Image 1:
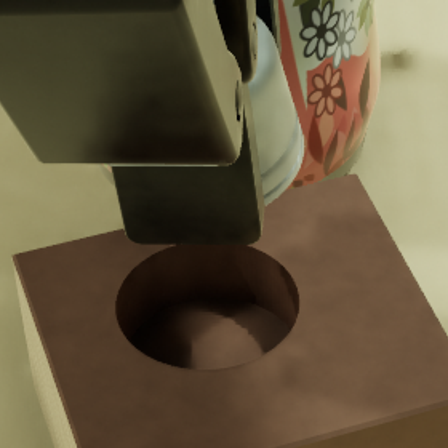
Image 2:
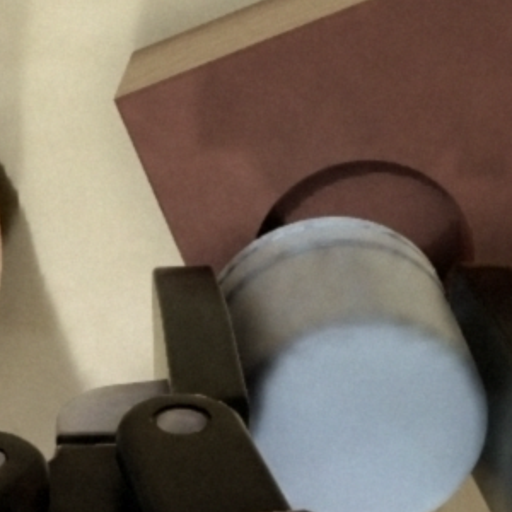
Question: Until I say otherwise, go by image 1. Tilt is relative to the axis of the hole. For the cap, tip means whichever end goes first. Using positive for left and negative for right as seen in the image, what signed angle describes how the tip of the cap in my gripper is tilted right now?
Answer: -6.9°

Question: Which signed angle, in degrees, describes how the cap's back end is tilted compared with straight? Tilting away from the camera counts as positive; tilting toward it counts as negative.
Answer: -5.8°

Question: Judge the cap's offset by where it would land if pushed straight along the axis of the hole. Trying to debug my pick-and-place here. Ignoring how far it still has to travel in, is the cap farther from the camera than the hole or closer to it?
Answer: Farther

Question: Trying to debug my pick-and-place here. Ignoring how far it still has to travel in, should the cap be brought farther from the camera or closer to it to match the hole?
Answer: Closer

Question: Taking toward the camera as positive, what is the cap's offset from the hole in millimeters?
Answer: -7 mm

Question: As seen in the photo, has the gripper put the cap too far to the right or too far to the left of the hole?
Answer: It has put it too far to the right.

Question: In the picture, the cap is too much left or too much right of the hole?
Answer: Too much right
